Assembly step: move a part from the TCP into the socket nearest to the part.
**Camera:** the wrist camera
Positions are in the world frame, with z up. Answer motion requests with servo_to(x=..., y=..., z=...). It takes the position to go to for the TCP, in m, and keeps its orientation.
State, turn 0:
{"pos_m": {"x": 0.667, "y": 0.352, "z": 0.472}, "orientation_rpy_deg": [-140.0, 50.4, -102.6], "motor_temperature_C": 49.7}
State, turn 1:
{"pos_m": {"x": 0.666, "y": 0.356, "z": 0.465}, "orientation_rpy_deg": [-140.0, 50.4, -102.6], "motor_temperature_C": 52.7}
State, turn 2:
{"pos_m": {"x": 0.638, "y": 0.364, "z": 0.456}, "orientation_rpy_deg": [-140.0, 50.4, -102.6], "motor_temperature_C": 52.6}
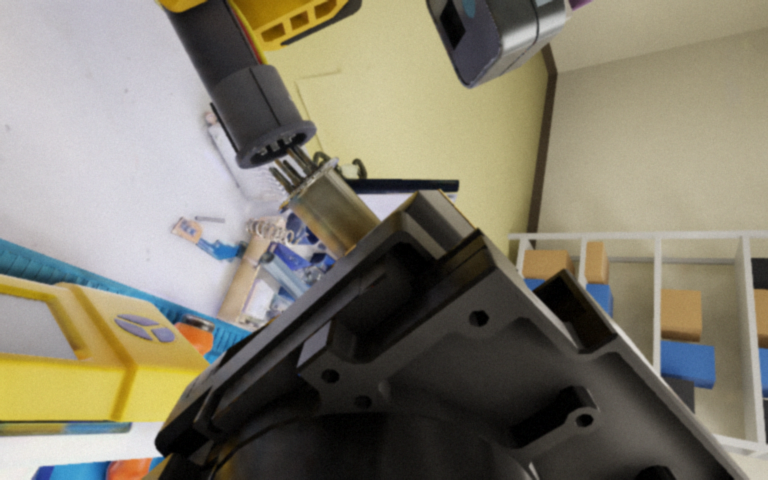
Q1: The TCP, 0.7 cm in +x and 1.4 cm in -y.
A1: servo_to(x=0.645, y=0.350, z=0.456)
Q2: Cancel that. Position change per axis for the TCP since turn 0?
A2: {"x": -0.029, "y": 0.012, "z": -0.016}
